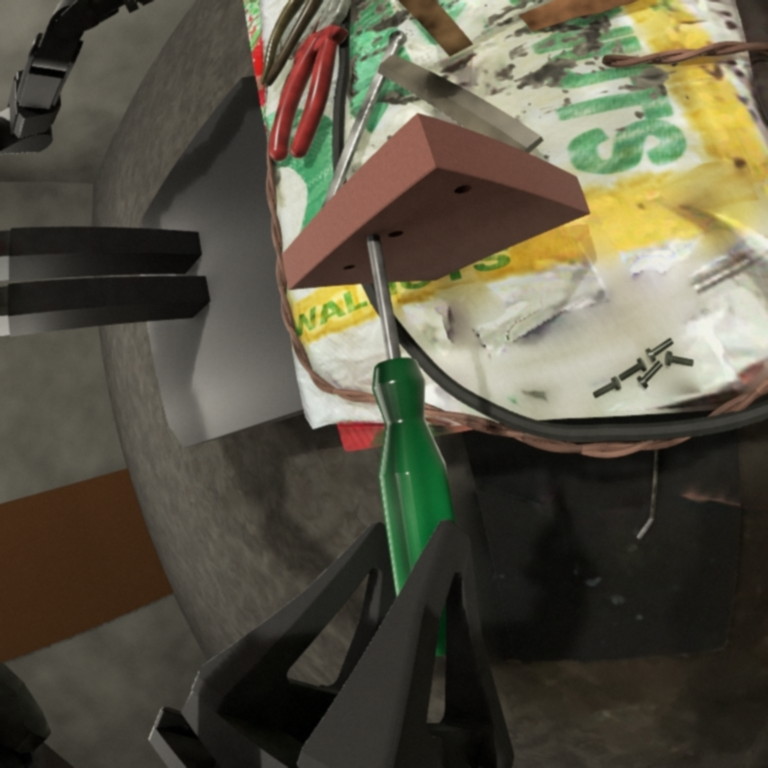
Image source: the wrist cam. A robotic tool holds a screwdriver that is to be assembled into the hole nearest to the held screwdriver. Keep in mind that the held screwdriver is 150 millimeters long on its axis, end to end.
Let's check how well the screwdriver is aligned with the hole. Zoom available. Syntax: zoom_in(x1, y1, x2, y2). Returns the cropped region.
zoom_in(300, 200, 420, 320)
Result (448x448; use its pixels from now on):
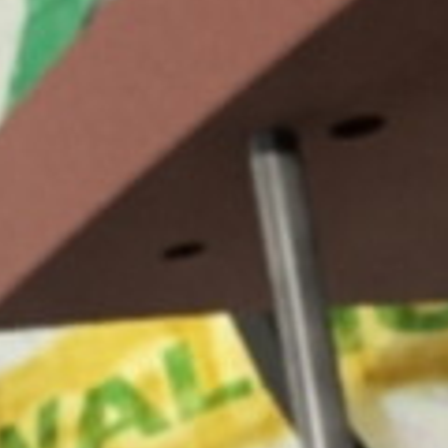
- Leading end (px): (272, 136)
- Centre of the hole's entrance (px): (357, 127)
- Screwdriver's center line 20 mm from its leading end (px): (303, 312)
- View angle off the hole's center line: 70°
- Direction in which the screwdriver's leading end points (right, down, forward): [-0.16, -0.97, 0.16]
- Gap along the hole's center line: 0.5 mm
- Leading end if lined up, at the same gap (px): (358, 131)
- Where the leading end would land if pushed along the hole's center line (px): (271, 132)
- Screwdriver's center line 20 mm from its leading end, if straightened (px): (316, 323)
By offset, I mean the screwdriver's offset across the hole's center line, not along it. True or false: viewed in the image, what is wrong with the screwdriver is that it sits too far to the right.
False
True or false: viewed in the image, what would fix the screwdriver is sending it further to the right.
True
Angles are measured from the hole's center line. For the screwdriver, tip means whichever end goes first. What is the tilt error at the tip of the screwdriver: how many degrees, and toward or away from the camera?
11° away from the camera
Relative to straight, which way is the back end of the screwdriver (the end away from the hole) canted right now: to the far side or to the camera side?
Camera side
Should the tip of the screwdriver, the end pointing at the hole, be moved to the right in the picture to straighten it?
No
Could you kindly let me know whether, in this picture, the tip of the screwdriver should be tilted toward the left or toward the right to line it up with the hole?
The tip should be tilted toward the left.
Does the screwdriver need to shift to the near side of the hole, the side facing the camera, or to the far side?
far
